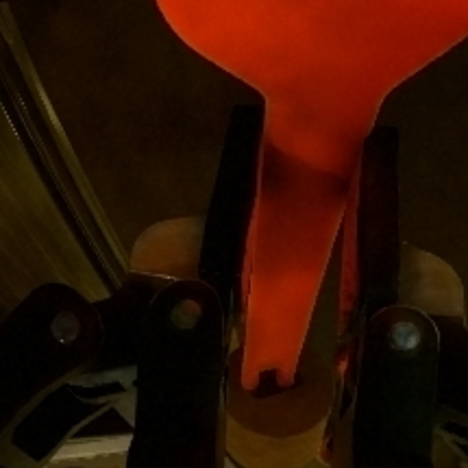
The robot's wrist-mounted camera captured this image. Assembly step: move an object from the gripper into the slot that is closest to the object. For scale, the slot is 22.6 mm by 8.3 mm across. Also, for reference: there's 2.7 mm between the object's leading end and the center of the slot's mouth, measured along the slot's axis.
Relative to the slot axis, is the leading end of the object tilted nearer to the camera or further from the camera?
Further
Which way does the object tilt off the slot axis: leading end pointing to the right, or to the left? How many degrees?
Left, 1°
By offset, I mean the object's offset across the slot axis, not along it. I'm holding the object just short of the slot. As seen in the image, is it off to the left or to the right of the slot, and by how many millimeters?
To the left, 4.0 mm
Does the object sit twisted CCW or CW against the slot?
It sits twisted 14° CW.
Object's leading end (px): (266, 381)
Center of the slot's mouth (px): (276, 384)
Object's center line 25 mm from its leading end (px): (270, 361)
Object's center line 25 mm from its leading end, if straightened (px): (269, 351)
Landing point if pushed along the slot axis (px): (266, 384)
